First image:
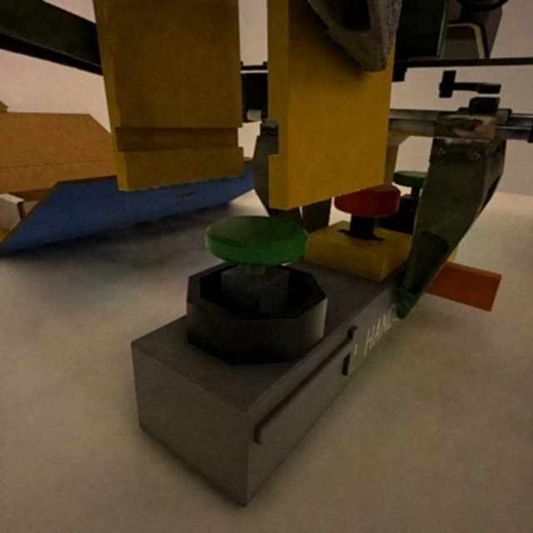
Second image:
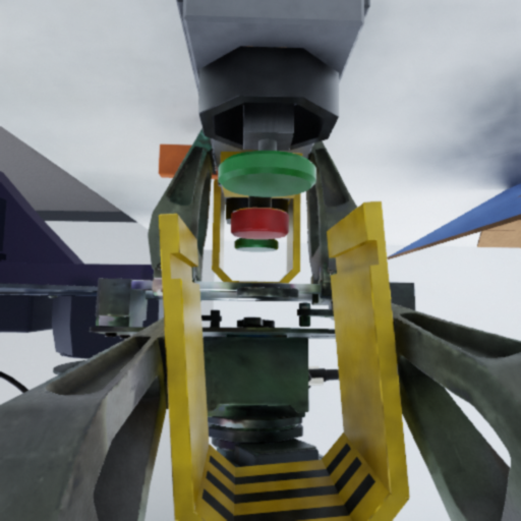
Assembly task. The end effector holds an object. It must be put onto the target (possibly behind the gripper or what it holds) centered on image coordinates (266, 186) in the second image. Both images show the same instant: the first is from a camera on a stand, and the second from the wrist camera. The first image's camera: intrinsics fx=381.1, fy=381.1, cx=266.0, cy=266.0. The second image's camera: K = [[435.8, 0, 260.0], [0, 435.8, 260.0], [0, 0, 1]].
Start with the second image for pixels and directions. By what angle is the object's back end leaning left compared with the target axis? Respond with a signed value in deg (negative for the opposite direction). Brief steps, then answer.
Leading end at (266, 223)
50 mm back along its center line: (277, 383)
If it were straight, that would be at (264, 384)
The difference has a component of 13.6 px right
At about 3.24 px/mm, that's 13.6 / 3.24 = 4.2 mm
Its back end leans asin(4.2 / 50) = 5° that way, so its leading end points left
Final answer: -5

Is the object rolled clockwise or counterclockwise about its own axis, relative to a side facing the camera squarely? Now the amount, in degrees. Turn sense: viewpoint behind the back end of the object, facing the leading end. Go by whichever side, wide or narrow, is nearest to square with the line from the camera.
4° clockwise

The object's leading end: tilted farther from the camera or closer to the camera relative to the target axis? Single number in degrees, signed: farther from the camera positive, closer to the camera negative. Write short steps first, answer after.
If it were straight, the object would be seen about 80° from end-on
It's seen about 80° from end-on
Its back end leans 80 - 80 = 0°
Final answer: 0

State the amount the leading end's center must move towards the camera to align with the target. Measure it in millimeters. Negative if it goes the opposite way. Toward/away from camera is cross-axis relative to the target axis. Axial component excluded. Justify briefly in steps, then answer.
The second image: leading end at (266, 223), target at (266, 186)
The first image: leading end at (253, 186), target at (257, 227)
Let g be the gap along the axis, d the offset away from the second image's camera, and s the offset to the right in the second image
s ≈ -0.1 mm
In the second image it looks 11.7 mm out along the axis: 0.96 g + 0.26 d = 11.7
In the first image it looks -1.7 mm across the axis (right is positive): 0.57 d - 0.82 s = -1.7
Solving: g = 13.0 mm, d = -3.1 mm
Final answer: -3.1
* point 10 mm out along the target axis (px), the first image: (258, 195)
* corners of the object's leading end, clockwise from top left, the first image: (118, 189), (234, 174), (383, 183), (288, 210)
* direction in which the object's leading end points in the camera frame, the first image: [0.02, 0.95, 0.32]
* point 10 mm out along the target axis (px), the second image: (266, 216)
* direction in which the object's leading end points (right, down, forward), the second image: [-0.07, -0.99, 0.08]
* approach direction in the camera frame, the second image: [0.01, -1.00, 0.10]
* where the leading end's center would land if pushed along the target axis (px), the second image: (266, 183)
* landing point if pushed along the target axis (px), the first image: (251, 229)
